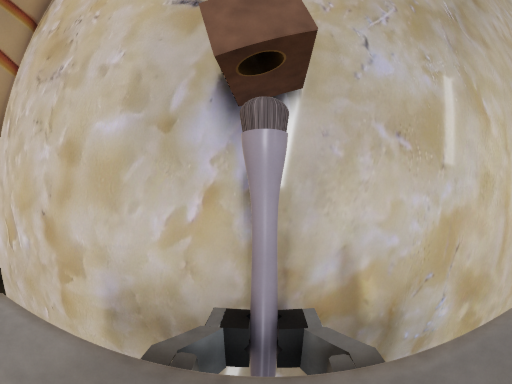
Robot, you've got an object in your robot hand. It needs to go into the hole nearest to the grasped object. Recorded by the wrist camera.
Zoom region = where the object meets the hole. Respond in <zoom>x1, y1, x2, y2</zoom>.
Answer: <zoom>160, 20, 440, 300</zoom>
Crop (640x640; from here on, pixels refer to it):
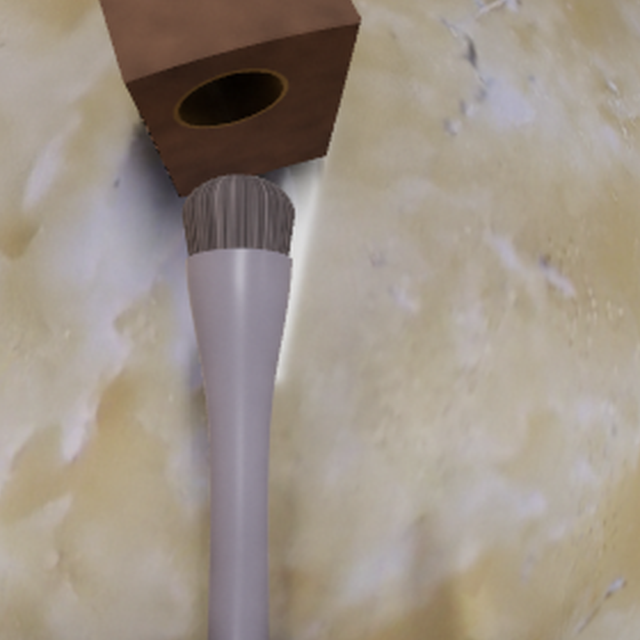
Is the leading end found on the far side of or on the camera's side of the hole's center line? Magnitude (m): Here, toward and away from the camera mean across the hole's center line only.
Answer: camera's side, 0.0063 m
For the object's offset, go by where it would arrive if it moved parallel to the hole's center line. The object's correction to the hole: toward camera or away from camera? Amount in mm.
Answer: Away from camera, 6.3 mm.
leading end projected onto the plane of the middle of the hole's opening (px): (206, 89)
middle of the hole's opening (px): (231, 100)
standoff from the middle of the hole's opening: 0.0175 m
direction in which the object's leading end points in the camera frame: [0.00, -1.00, 0.00]
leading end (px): (238, 179)
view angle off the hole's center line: 60 deg
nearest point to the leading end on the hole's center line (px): (262, 186)
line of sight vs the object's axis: 67 deg
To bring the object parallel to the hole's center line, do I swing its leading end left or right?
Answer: left
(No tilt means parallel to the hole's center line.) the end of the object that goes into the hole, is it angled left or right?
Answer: right
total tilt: 17 deg
